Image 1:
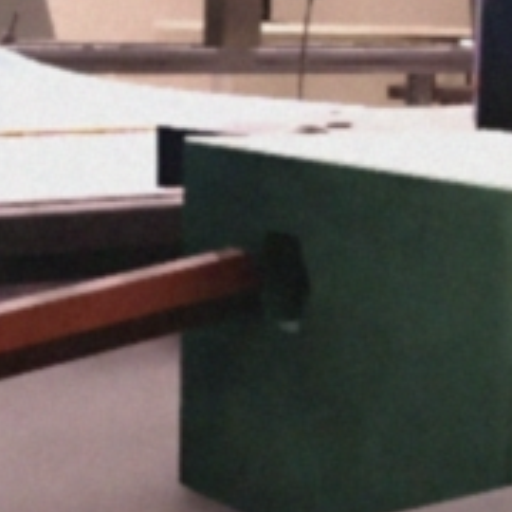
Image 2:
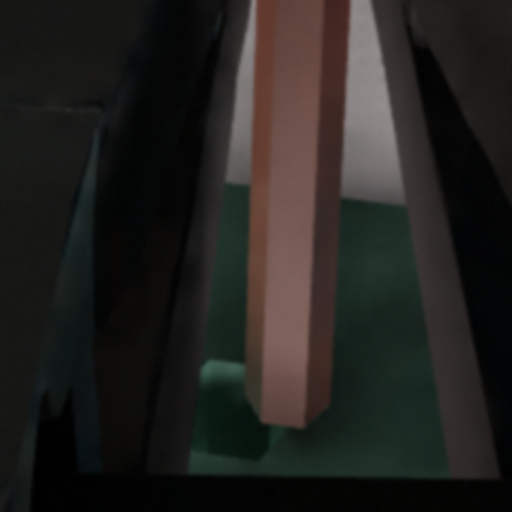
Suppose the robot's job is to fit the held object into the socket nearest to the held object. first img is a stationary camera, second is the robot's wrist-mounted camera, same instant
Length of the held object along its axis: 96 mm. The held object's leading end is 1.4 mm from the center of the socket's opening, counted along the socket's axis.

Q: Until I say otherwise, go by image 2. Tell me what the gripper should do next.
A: Swing the held object's back end 8° toward the viewer, pivoting on its leading end. Shift the held object 4.3 mm to the left. Then push it straight in.
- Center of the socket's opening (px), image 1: (281, 280)
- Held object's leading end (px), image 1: (246, 278)
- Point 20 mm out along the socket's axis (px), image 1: (96, 295)
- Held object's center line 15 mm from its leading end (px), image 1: (113, 312)
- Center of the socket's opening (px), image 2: (233, 409)
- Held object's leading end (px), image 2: (286, 402)
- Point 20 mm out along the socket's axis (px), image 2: (239, 237)
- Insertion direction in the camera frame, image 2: [0.00, 0.82, 0.57]
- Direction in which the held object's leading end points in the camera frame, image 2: [-0.01, 0.89, 0.45]
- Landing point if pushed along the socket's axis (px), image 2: (286, 413)
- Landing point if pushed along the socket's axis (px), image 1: (258, 277)
